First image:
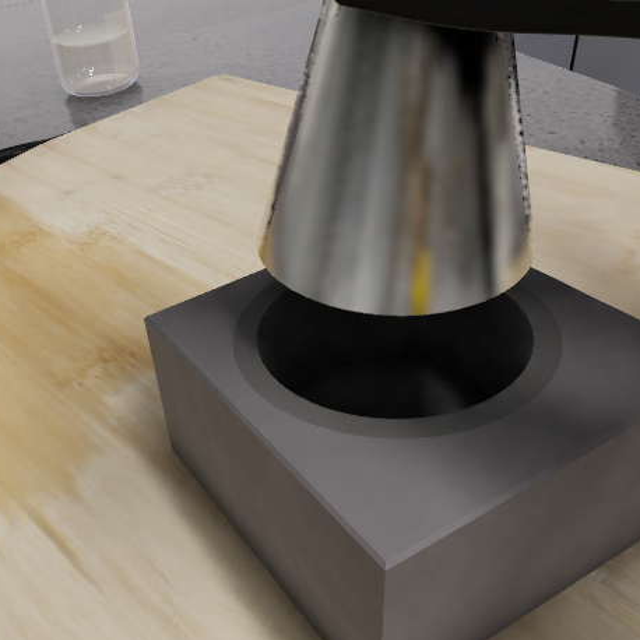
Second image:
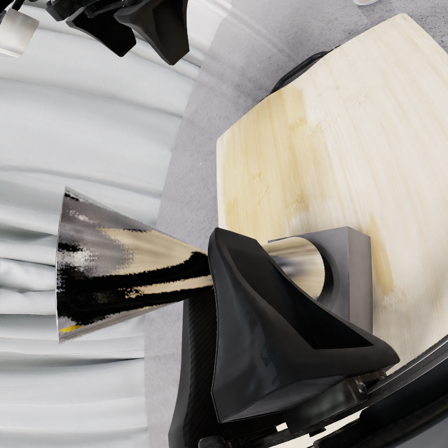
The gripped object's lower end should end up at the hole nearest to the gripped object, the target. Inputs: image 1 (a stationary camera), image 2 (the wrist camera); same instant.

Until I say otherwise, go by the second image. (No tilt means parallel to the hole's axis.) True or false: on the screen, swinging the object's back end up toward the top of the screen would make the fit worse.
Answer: False

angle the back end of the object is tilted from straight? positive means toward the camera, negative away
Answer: +2°

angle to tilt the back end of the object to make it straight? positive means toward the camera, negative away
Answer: -2°

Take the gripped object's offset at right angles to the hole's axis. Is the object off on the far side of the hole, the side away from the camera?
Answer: No

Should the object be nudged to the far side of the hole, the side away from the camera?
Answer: Yes

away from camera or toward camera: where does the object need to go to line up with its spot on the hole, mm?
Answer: away from camera, 3 mm

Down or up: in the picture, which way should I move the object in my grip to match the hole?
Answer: down
